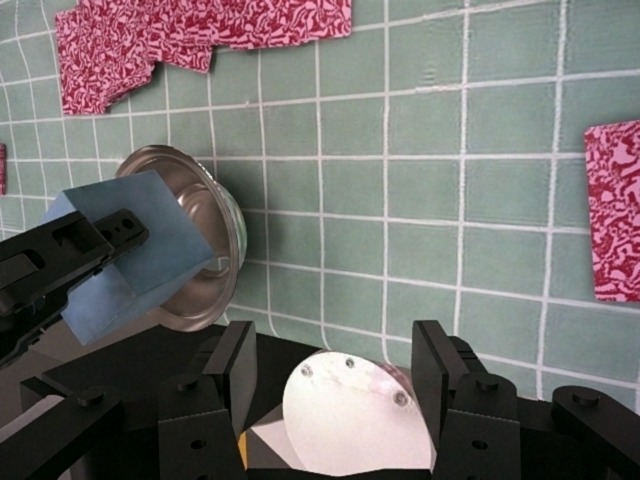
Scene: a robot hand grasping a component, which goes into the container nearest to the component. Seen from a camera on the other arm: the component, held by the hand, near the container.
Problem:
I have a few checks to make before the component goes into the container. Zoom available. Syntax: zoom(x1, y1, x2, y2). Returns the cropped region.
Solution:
zoom(0, 110, 340, 450)
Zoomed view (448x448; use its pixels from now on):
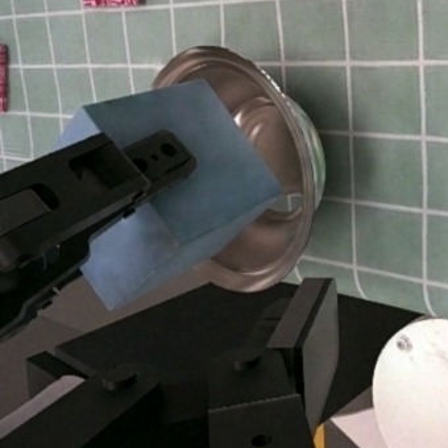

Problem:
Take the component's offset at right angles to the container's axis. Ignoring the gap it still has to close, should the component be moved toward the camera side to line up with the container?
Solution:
No

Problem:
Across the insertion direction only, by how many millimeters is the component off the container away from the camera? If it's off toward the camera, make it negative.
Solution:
-8.1 mm

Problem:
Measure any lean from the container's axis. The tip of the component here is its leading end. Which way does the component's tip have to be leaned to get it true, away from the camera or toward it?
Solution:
Toward

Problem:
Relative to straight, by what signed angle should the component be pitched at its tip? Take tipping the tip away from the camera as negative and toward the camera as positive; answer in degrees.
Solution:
+3.1°

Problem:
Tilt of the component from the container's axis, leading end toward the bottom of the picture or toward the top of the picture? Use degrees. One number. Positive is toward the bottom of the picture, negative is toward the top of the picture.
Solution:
-6.3

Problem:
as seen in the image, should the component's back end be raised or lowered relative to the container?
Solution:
it should be raised.

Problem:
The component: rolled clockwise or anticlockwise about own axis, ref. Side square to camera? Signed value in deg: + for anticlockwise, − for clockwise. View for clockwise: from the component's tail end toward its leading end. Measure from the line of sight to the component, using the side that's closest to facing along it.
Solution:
17.6

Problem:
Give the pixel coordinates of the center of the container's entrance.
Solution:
[219, 173]

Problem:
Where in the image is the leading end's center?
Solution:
[210, 169]

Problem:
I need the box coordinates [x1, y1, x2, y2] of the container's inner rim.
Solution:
[141, 50, 311, 287]

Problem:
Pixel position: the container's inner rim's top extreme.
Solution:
[187, 53]

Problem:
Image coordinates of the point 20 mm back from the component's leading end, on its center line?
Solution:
[181, 181]

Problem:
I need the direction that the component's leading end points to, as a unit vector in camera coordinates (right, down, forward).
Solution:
[0.45, -0.28, 0.85]

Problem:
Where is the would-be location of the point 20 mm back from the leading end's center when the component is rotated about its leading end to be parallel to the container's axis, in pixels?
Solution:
[178, 177]

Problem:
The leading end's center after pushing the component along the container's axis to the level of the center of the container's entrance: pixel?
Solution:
[227, 165]

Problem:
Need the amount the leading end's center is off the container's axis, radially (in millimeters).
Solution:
8.6 mm
